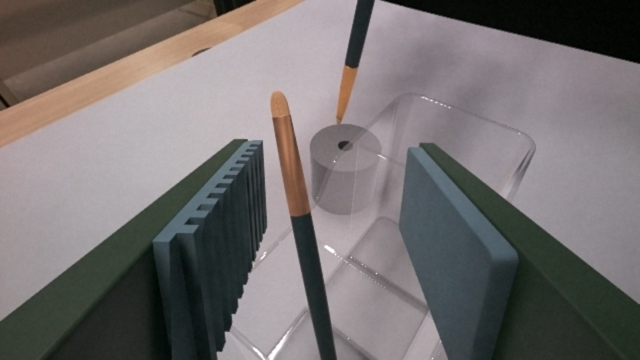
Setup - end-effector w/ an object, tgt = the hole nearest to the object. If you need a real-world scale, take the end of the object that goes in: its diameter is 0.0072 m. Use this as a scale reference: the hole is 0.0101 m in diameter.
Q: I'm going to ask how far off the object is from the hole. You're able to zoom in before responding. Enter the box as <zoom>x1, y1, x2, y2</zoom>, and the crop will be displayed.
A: <zoom>280, 70, 380, 170</zoom>
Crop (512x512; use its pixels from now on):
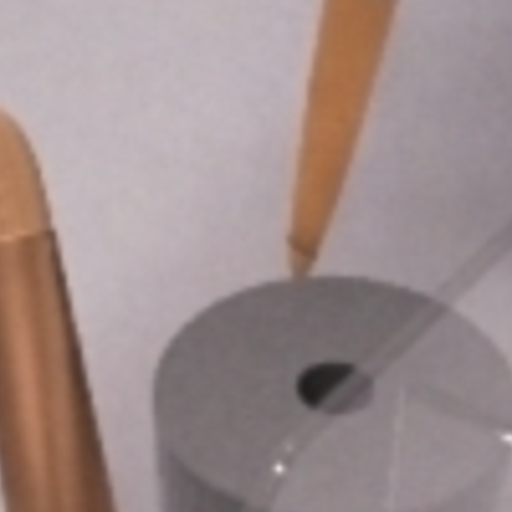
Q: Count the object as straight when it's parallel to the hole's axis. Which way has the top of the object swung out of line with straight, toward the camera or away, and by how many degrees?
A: Toward the camera, 4°
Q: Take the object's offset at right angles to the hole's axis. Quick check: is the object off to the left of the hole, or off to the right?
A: It's off to the left.
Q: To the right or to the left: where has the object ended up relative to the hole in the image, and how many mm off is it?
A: To the left, 6 mm
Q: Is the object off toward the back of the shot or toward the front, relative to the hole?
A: Toward the front
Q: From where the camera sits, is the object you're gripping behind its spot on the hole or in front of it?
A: In front
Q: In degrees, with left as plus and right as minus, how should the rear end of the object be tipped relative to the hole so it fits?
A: +7°
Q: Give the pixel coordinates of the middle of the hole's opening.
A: (335, 387)
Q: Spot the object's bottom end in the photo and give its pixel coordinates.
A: (295, 283)
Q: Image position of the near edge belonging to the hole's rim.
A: (334, 414)
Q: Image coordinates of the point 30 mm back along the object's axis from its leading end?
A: (343, 72)
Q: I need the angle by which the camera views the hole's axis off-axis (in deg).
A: 48 degrees
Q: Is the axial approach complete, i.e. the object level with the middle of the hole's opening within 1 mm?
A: no
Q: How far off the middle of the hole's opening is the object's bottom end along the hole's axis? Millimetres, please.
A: 18 mm
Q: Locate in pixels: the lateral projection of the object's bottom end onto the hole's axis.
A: (344, 277)
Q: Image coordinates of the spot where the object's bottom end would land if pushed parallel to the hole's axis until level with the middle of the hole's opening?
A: (289, 394)
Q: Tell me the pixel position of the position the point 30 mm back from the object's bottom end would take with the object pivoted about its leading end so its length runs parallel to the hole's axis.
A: (308, 58)
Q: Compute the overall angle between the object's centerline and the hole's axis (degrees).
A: 8 degrees
